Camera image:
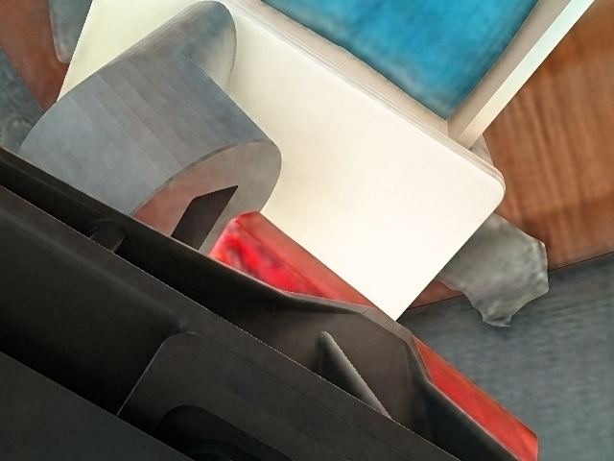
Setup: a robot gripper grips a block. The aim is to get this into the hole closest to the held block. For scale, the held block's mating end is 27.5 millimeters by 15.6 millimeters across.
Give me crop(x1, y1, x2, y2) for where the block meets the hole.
crop(110, 130, 310, 330)
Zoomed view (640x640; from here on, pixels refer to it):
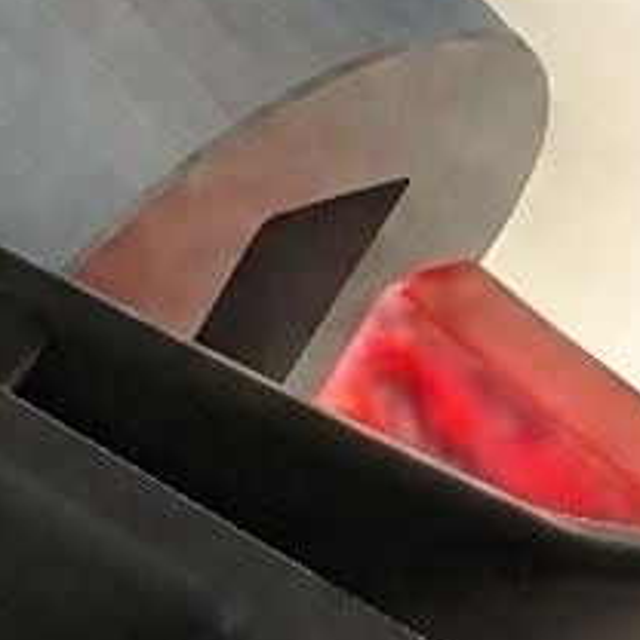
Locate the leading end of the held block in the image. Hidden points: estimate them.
[338, 399]
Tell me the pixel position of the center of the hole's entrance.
[264, 323]
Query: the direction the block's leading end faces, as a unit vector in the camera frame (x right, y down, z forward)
[-0.77, -0.61, 0.17]
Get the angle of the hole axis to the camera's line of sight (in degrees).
69
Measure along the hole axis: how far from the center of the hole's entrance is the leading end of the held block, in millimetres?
8 mm
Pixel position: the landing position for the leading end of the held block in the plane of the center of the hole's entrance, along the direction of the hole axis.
[276, 329]
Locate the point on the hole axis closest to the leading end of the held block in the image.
[328, 394]
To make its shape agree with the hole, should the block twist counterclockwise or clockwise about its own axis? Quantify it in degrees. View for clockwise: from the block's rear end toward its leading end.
12° counterclockwise
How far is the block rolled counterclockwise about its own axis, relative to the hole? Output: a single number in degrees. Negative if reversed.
-12
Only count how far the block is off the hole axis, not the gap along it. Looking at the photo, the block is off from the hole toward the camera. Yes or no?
No
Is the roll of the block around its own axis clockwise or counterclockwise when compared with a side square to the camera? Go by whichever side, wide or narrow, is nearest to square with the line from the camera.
Counterclockwise
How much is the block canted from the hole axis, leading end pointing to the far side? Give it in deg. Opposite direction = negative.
-4
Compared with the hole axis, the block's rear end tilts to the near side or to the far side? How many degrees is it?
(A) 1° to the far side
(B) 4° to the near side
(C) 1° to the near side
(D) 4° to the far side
D
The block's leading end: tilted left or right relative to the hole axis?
Left
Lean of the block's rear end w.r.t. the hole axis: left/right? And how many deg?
8° right
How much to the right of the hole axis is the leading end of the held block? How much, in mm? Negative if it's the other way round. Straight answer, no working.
0
